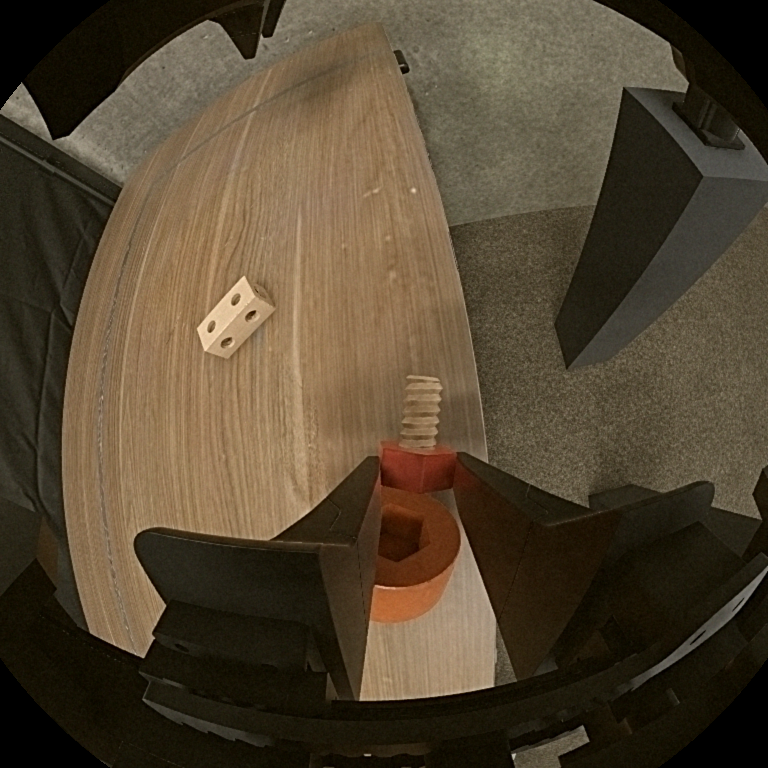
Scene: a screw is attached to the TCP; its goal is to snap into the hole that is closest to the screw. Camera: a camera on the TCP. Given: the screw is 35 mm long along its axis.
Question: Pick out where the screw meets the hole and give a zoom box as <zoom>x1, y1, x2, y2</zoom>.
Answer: <zoom>180, 340, 550, 710</zoom>
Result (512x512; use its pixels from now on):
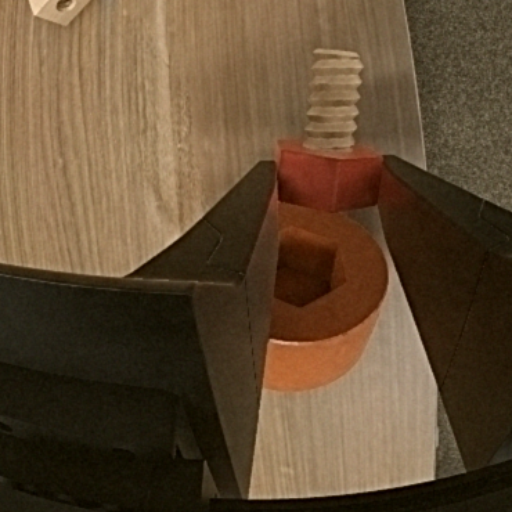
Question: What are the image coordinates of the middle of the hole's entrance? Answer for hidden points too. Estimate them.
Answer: (295, 263)
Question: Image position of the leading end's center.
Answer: (322, 196)
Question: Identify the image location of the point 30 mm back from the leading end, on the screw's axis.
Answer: (336, 73)
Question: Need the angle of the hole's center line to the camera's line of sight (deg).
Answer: 40 degrees
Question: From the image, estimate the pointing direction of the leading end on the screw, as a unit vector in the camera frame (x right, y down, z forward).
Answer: [-0.10, 0.99, -0.01]
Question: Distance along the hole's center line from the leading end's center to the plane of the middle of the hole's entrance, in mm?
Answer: 33.7 mm
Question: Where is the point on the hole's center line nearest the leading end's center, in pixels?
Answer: (305, 179)
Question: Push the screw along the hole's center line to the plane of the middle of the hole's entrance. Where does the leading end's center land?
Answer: (309, 280)
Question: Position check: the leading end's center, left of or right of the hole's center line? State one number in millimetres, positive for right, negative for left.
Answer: +4.8
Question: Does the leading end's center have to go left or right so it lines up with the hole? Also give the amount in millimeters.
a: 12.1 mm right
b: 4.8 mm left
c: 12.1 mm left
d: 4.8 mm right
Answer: b
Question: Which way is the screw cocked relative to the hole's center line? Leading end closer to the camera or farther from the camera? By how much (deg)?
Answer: closer, 25 degrees
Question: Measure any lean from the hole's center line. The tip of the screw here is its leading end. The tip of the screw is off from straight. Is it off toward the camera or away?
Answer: toward
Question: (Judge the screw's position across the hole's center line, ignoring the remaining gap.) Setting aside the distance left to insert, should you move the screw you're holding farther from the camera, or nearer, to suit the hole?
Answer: Farther
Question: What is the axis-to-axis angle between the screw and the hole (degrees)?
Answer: 25 degrees
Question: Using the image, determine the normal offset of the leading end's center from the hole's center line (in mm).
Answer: 7.4 mm
